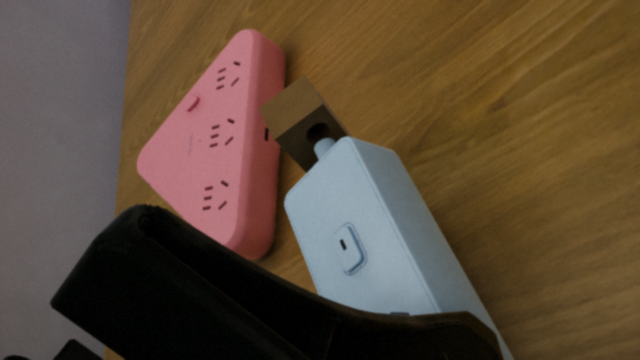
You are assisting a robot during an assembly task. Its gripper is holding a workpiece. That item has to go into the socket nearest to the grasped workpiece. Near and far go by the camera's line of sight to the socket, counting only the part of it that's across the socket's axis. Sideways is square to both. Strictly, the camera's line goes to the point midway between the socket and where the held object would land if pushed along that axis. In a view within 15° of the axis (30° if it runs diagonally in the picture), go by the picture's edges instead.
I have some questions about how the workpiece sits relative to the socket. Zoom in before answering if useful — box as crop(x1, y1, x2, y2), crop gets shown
crop(260, 80, 380, 200)
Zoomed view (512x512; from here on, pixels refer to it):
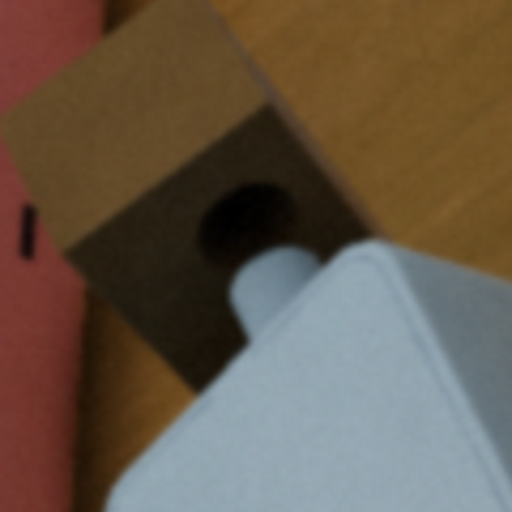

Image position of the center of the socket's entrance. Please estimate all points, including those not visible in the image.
(248, 227)

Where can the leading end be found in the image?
(273, 276)

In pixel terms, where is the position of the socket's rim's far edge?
(268, 262)

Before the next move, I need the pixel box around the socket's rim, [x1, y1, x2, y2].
[197, 183, 299, 271]

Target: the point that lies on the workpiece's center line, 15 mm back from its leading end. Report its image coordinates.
(329, 395)

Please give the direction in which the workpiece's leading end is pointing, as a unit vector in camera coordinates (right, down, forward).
[-0.35, -0.77, 0.53]

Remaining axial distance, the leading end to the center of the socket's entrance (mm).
3 mm

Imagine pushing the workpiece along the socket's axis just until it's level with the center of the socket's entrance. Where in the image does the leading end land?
(262, 257)

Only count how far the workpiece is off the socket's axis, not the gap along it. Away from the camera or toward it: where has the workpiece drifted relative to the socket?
Away from it

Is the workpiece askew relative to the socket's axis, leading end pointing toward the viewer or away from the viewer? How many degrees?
11° toward

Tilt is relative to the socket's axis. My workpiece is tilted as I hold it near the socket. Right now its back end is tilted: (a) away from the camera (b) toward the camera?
a
